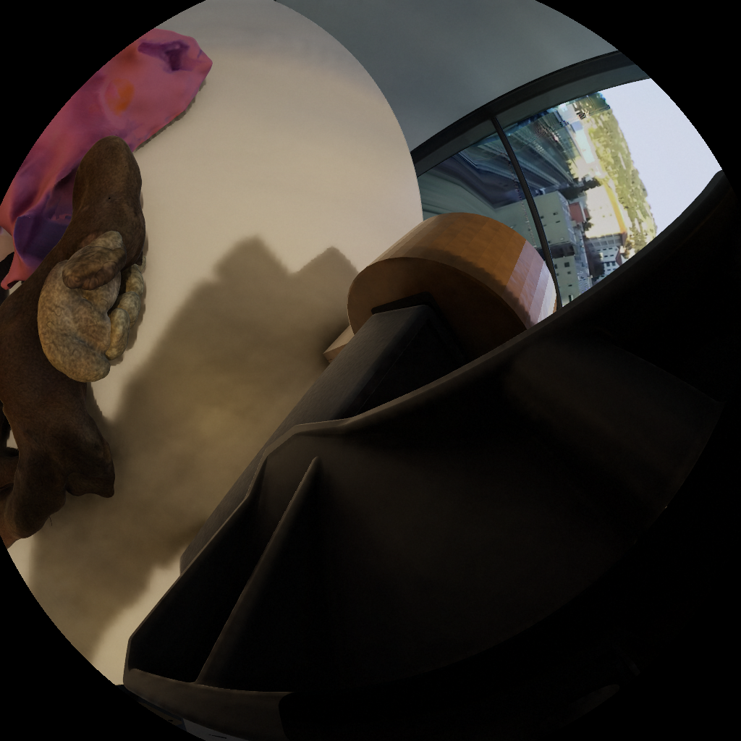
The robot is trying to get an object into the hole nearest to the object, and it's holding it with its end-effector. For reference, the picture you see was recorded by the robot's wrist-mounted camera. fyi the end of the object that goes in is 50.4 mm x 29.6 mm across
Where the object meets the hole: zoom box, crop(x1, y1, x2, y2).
crop(290, 210, 520, 440)
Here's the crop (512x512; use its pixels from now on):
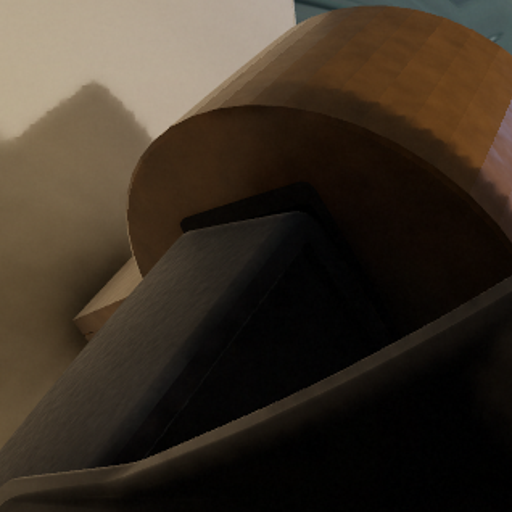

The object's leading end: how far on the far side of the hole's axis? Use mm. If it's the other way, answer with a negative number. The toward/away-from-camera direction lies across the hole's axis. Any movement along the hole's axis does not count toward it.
-12

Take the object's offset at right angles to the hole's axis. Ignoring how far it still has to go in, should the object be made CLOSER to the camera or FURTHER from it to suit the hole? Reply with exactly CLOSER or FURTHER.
FURTHER

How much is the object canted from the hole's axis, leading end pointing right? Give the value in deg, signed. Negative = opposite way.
0.3

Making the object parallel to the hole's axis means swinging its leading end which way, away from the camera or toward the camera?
Away

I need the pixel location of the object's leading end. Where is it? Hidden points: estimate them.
(320, 316)

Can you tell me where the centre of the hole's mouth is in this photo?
(316, 323)

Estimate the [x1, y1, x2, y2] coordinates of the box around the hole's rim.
[193, 201, 432, 413]

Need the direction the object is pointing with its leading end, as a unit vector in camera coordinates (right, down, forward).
[0.58, -0.74, 0.34]

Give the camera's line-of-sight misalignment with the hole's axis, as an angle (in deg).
54.4 degrees

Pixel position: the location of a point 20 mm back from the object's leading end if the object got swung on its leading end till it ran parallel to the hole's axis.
(265, 400)

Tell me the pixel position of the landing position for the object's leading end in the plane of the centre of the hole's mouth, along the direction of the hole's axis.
(337, 292)
